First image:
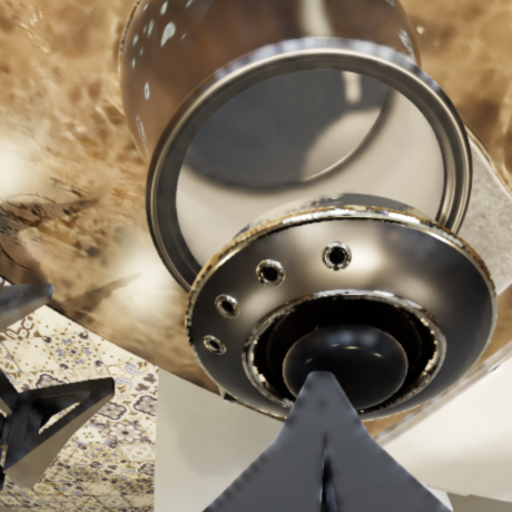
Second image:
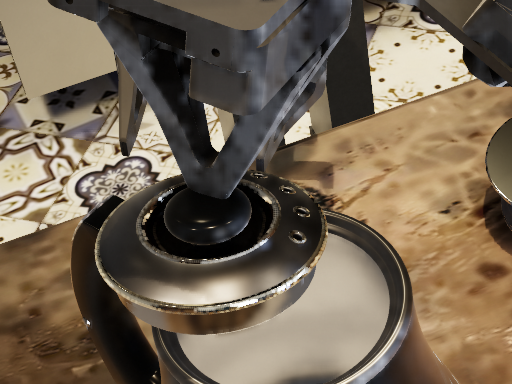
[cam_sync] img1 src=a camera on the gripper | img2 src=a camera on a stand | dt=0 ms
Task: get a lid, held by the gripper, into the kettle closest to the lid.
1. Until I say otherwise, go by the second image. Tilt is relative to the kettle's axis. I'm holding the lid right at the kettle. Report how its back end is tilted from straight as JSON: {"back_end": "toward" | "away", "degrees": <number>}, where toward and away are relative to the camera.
{"back_end": "away", "degrees": 9}
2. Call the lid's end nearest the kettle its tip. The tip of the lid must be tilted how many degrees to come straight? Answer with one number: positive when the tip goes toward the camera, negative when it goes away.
-9°
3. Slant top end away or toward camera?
toward
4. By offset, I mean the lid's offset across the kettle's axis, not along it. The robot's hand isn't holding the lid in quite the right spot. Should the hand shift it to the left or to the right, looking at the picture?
It should shift it to the right.
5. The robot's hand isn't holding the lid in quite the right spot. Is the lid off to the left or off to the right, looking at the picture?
It's off to the left.
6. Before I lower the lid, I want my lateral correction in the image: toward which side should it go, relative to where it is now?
The right.
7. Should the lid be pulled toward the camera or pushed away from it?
pulled
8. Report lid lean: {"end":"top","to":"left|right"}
{"end":"top","to":"right"}
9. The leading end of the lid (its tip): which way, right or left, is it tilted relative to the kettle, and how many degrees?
Left, 4°
